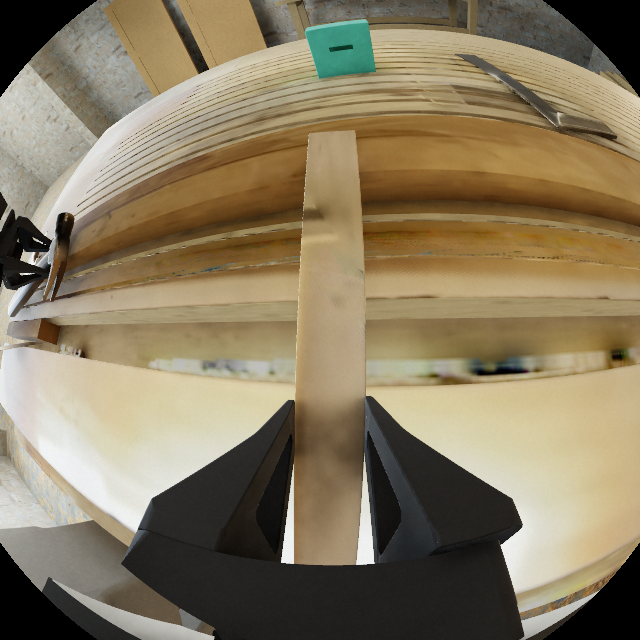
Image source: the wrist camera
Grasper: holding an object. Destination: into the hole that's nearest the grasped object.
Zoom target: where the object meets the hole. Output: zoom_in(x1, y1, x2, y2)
zoom_in(160, 0, 440, 280)
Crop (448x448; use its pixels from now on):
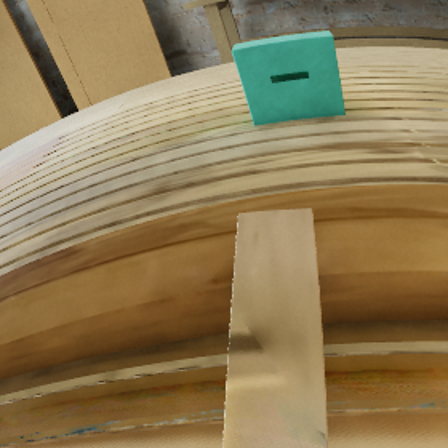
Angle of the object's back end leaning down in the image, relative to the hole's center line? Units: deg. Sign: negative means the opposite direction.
5.3
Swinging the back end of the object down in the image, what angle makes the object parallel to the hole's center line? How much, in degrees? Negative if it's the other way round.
-5.3
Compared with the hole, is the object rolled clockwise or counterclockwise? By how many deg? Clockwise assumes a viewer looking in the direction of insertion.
3.9° clockwise
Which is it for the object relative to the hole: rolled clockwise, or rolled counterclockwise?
clockwise
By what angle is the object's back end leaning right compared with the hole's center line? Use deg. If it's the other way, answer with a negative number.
0.7
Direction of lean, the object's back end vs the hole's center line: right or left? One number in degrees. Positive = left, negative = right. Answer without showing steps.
-0.7
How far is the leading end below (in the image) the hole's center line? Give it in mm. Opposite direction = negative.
0
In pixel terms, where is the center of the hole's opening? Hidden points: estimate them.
(289,77)
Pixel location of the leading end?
(275,214)
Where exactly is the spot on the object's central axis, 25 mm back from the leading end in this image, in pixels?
(276,253)
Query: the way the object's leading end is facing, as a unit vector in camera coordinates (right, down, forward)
[0.02, -0.98, 0.22]
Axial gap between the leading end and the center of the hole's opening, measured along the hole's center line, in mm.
Unclear from nearly end-on: probably 233 to 276 mm. A look from the side would settle it.
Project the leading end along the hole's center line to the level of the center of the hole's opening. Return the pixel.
(275,76)
